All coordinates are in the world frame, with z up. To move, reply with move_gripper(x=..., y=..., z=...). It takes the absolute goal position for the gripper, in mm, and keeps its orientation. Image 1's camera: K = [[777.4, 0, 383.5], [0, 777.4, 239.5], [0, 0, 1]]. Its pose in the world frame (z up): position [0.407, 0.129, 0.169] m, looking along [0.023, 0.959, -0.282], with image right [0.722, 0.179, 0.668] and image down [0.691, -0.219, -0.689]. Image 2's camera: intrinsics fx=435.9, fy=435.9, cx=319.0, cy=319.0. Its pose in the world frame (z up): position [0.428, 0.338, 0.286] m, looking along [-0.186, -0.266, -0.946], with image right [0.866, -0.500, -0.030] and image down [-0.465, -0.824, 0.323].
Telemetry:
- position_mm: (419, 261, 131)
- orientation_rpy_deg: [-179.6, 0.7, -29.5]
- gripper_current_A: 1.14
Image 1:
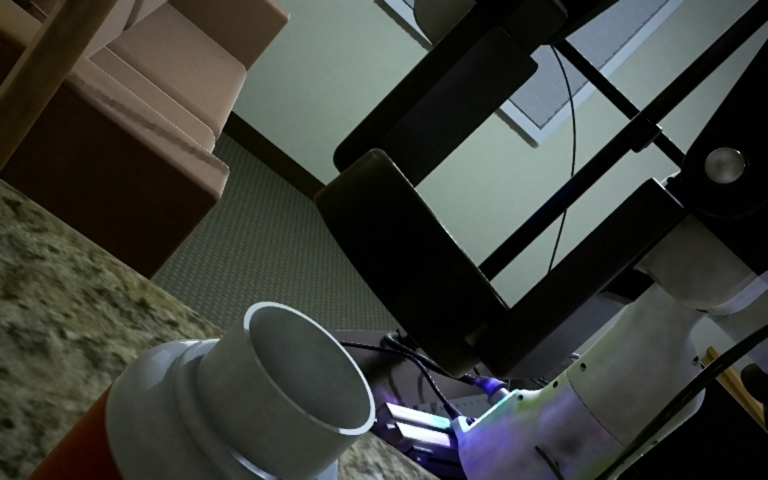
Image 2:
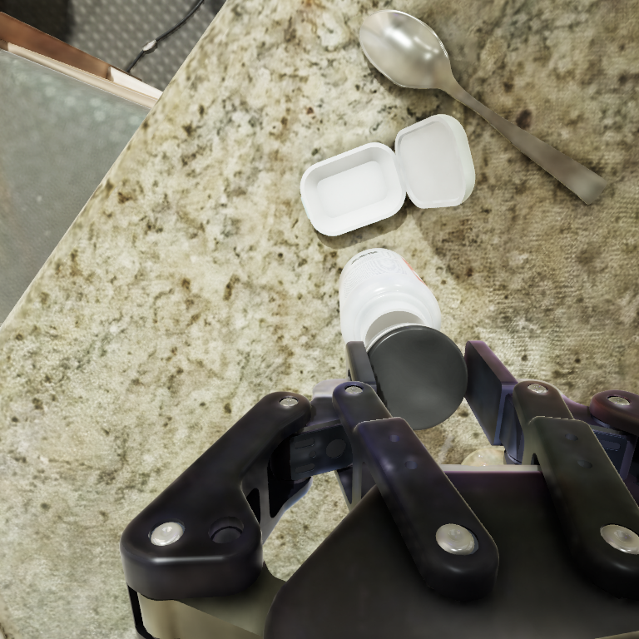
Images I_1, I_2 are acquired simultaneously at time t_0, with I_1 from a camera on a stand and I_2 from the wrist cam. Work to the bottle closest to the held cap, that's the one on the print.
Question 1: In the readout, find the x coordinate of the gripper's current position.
419

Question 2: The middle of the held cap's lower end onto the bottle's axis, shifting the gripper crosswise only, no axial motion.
move_gripper(x=420, y=265, z=131)

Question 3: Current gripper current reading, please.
1.14 A
